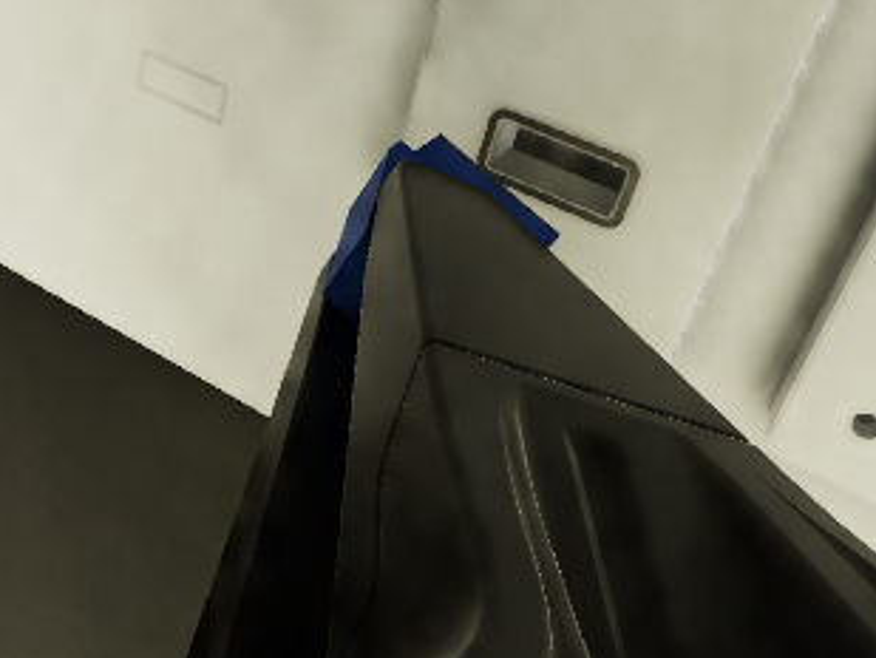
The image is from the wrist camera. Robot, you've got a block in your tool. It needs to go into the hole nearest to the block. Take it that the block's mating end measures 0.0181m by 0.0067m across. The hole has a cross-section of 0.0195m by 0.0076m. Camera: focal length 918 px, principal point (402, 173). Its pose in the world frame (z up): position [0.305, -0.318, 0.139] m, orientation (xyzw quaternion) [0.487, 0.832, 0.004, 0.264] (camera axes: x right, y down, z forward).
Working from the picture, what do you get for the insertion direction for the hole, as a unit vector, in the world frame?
[0.00, 0.00, -1.00]
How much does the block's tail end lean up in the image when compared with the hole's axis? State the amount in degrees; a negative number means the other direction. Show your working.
Leading end at (484, 202)
10 mm back along its center line: (449, 234)
If it were straight, that would be at (451, 230)
The difference has a component of 5.2 px down in the image
At about 8.73 px/mm, that's 5.2 / 8.73 = 0.6 mm
Its tail end leans asin(0.6 / 10) = 3° that way, so its leading end points up in the image
Final answer: -3
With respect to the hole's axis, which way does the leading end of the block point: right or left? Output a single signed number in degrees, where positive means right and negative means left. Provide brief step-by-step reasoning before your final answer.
Leading end at (484, 202)
10 mm back along its center line: (449, 234)
If it were straight, that would be at (451, 230)
The difference has a component of 2.1 px left
At about 8.71 px/mm, that's 2.1 / 8.71 = 0.2 mm
Its tail end leans asin(0.2 / 10) = 1° that way, so its leading end points right
Final answer: +1
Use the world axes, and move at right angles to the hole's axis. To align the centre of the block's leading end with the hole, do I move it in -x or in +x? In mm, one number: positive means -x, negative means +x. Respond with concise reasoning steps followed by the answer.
Move right ≈ 0.1 mm, along [-0.43, 0.90, 0.00]
Move down in the image ≈ 3.5 mm, along [0.90, 0.43, 0.00]
x: 0.1 × -0.43 + 3.5 × 0.9 = 3.1 mm
Final answer: -3.1
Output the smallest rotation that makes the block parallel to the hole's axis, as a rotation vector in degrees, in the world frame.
[0, -4, 0]
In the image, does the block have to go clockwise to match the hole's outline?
No.
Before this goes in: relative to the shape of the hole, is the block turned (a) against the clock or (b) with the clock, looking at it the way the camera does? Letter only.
b
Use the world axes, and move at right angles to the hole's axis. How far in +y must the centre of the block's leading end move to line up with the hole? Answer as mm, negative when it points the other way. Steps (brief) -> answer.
Move right ≈ 0.1 mm, along [-0.43, 0.90, 0.00]
Move down in the image ≈ 3.5 mm, along [0.90, 0.43, 0.00]
y: 0.1 × 0.9 + 3.5 × 0.43 = 1.6 mm
Final answer: +1.6
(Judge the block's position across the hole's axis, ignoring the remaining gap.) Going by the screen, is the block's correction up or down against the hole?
The correction is down on the screen.
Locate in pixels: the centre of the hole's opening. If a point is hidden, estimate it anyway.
(554, 168)
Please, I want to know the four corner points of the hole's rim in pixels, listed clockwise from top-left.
(501, 119), (627, 170), (609, 217), (486, 165)
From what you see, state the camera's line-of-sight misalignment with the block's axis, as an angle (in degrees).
31
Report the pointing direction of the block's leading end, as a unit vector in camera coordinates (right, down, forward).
[0.46, -0.32, 0.83]
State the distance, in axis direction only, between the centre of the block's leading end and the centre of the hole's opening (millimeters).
28.4
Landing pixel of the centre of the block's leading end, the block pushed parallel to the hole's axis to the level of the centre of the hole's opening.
(555, 144)
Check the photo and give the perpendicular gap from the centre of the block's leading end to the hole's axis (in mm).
3.5
